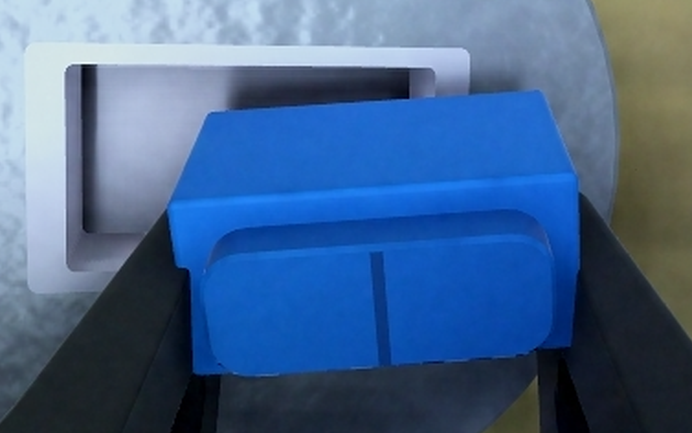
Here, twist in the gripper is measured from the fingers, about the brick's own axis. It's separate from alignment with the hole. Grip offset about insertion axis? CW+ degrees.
-5°
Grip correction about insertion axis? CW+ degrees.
+5°
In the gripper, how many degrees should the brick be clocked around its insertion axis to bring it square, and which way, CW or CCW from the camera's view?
5° CW
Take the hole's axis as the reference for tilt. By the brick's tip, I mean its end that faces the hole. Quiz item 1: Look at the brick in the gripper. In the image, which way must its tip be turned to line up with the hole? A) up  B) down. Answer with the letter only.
B
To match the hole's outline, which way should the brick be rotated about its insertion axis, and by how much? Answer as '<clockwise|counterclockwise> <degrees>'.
clockwise 7
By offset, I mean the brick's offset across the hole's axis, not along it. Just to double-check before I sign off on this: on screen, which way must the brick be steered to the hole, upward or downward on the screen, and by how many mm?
Downward, 0.6 mm
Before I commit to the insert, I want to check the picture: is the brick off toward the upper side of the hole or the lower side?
It's off toward the upper side in the picture.
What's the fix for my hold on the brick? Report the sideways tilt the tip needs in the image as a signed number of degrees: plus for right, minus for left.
-9°
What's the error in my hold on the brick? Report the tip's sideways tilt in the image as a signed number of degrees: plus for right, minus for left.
9°
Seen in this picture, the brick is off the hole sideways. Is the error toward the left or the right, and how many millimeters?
Toward the right, 11.3 mm
